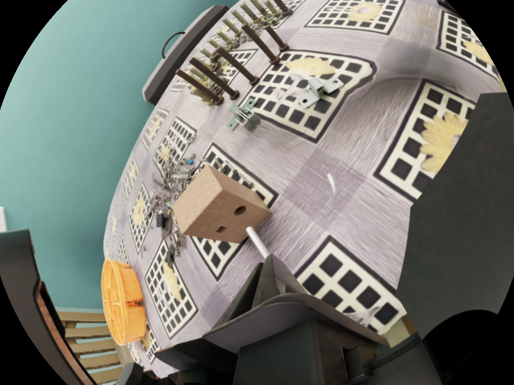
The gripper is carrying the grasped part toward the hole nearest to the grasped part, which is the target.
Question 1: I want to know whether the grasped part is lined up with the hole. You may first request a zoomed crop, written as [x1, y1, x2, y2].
[190, 180, 290, 280]
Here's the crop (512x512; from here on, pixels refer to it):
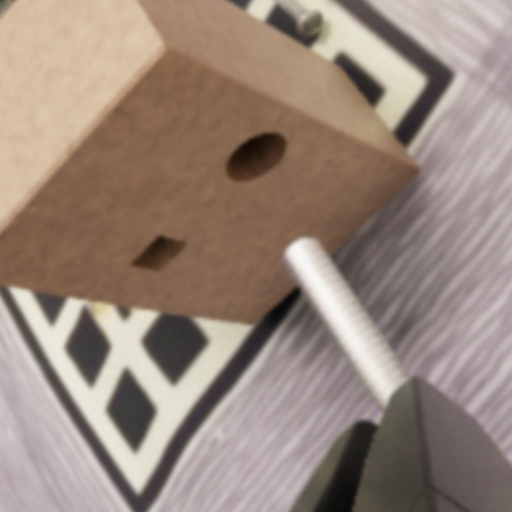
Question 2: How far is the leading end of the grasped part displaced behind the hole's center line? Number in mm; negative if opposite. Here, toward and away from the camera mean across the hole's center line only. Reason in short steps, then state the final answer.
Leading end at (297, 247), hole at (256, 157)
Gap along the axis ≈ 15.1 mm
Pushed straight in, it lands at (244, 165)
Its miss has a component of 0.5 px away from the viewer
Scale that way ≈ 3.84 px/mm
Offset = 0.5 / 3.84 = 0.1 mm
So: 0.1
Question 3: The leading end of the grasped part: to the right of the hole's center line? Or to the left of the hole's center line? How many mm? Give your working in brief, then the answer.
Leading end at (297, 247), hole at (256, 157)
Gap along the axis ≈ 15.1 mm
Pushed straight in, it lands at (244, 165)
Its miss has a component of 15.0 px to the left
Scale that way ≈ 7.15 px/mm
Offset = 15.0 / 7.15 = 2.1 mm
So: 2.1 mm left
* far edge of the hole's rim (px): (266, 172)
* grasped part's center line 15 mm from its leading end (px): (358, 338)
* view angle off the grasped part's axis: 68 degrees
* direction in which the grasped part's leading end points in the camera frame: [-0.53, -0.70, 0.49]
